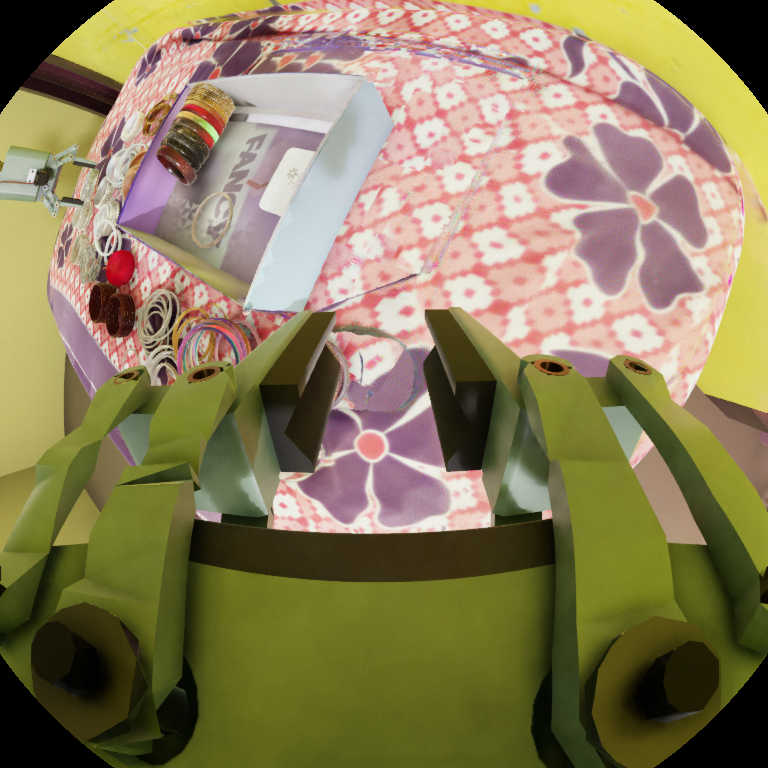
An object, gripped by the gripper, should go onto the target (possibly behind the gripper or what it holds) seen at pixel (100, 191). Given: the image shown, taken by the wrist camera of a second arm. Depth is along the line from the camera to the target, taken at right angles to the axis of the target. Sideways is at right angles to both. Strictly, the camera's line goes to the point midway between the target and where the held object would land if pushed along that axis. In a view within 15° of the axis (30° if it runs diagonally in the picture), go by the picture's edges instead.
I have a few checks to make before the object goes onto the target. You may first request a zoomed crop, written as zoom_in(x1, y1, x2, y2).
zoom_in(50, 130, 150, 230)
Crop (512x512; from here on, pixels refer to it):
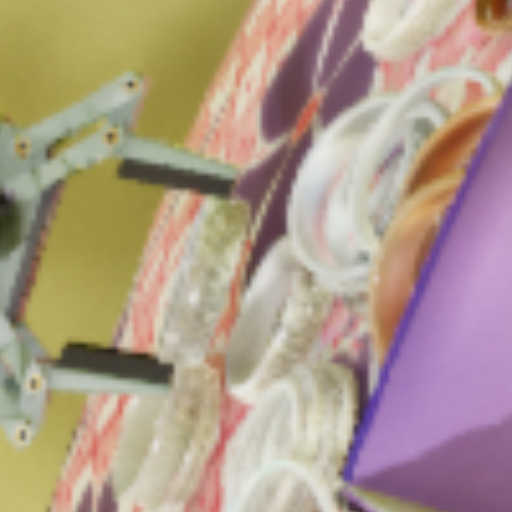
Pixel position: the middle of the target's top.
(260, 313)
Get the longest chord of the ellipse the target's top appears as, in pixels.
174 px
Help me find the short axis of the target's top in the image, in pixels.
47 px
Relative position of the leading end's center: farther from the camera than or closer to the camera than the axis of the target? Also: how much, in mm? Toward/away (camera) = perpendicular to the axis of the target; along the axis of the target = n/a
Unclear from this view: probably between 16.0 mm farther and 45.0 mm farther. A closer look or another angle would help.
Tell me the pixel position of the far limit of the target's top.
(237, 307)
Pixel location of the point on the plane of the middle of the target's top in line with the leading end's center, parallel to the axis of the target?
(252, 292)
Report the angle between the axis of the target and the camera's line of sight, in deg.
71 degrees
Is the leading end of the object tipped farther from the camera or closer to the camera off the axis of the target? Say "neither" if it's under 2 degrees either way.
closer
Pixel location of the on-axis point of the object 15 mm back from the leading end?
(189, 278)
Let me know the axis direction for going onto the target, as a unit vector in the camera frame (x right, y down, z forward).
[0.29, -0.13, 0.95]
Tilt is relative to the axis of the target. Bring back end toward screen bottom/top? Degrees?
Toward screen top, 3°
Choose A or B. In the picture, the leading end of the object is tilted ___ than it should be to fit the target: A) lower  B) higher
B
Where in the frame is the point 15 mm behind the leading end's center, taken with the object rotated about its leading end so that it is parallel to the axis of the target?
(191, 276)
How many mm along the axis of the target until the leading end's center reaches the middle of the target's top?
14.2 mm
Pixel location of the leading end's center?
(222, 284)
